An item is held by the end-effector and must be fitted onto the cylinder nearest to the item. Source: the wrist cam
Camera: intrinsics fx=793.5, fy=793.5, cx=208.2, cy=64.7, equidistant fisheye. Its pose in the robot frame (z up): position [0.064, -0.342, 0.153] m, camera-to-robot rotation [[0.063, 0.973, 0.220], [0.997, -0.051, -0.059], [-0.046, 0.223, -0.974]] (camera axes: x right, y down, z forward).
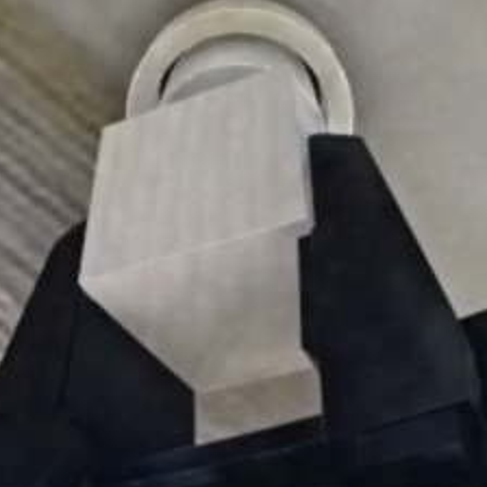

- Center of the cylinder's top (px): (238, 150)
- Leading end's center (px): (232, 164)
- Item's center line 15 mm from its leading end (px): (234, 238)
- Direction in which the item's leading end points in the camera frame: [0.01, -0.58, 0.81]
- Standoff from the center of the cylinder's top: 8.5 mm
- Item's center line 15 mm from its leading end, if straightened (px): (231, 203)
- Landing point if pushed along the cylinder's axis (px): (233, 146)

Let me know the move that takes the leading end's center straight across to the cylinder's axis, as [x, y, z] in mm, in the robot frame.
[0.6, 0.7, 0.0]

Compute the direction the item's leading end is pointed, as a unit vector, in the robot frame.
[-0.39, -0.01, -0.92]

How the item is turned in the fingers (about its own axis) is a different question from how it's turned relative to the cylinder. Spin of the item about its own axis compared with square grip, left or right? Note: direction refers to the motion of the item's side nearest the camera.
Right

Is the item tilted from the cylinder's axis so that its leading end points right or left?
Left

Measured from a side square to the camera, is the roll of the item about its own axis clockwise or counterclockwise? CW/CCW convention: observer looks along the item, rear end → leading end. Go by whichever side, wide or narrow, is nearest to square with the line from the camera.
Counterclockwise

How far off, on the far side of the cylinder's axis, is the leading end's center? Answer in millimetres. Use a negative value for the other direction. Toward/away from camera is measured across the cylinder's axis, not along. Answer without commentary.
-0.5

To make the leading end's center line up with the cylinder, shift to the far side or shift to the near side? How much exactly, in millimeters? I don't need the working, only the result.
Far side, 0.5 mm

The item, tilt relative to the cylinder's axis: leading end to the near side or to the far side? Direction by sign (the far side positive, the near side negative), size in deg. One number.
-22.6
